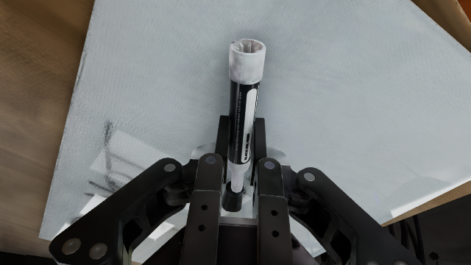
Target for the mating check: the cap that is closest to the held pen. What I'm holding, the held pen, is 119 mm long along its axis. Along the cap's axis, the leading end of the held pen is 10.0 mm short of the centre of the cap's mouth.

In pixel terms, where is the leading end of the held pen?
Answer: [236, 188]
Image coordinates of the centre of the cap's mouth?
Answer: [234, 187]
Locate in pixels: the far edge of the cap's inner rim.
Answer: [236, 183]
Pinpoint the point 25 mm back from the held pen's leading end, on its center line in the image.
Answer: [238, 167]
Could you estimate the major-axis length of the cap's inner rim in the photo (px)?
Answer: 12
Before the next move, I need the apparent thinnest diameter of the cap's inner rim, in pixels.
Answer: 10
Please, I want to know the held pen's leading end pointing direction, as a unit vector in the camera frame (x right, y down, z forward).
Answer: [-0.04, 0.73, 0.68]
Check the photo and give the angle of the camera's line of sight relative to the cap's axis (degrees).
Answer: 36
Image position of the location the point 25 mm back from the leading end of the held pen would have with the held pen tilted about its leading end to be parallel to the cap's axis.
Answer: [241, 168]
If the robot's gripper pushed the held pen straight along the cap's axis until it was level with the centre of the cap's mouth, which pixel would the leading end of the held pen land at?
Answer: [234, 195]
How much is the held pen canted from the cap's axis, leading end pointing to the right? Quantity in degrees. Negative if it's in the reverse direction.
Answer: 6
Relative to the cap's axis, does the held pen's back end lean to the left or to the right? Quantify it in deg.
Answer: 6° left
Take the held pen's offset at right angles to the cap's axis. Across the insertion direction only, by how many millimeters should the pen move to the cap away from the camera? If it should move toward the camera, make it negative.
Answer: +7 mm
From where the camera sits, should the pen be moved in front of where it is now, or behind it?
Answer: behind
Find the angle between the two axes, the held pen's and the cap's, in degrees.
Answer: 6
